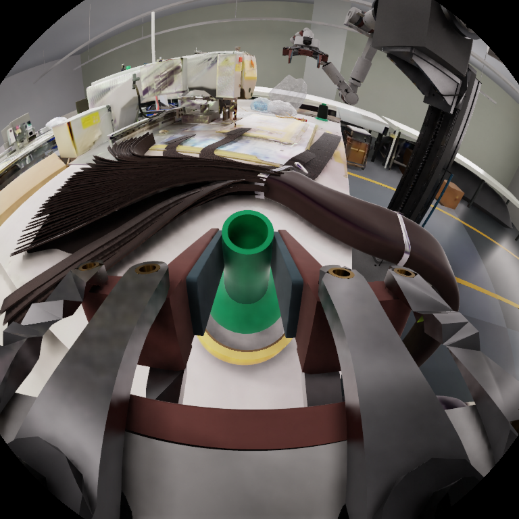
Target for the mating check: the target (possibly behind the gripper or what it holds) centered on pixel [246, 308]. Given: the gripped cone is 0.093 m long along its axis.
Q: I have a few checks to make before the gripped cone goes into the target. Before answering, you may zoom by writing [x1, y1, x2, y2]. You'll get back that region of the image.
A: [130, 160, 370, 400]
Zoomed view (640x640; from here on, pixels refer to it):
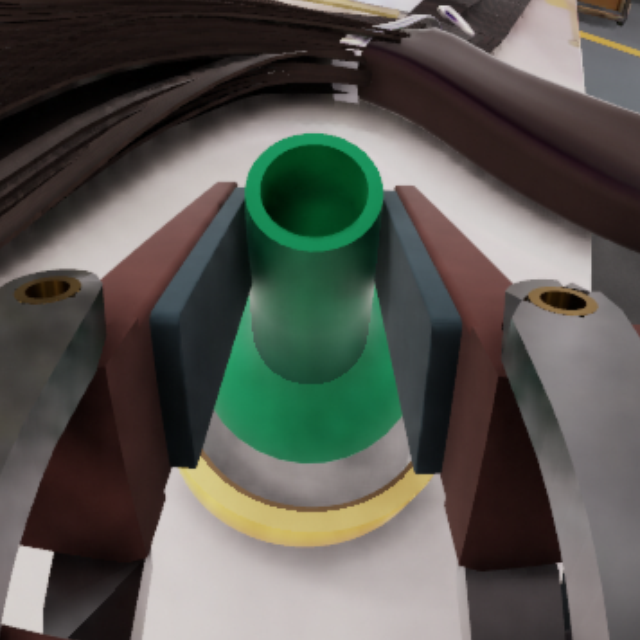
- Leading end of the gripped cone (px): [309, 352]
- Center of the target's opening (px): [309, 394]
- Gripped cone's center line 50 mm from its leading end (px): [312, 294]
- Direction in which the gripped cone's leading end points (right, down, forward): [-0.07, 0.41, 0.91]
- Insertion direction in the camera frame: [-0.08, 0.66, 0.75]
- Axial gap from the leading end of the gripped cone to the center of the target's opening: 16 mm
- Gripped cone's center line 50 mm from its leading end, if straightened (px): [316, 241]
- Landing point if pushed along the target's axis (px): [308, 377]
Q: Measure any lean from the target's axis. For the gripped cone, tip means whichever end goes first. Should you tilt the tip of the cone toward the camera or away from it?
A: toward
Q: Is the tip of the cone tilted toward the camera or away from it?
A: away
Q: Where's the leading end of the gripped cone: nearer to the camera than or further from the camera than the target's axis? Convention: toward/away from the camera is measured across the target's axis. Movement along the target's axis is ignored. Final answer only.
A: Further
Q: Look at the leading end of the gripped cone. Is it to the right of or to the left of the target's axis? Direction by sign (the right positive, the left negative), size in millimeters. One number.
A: -1
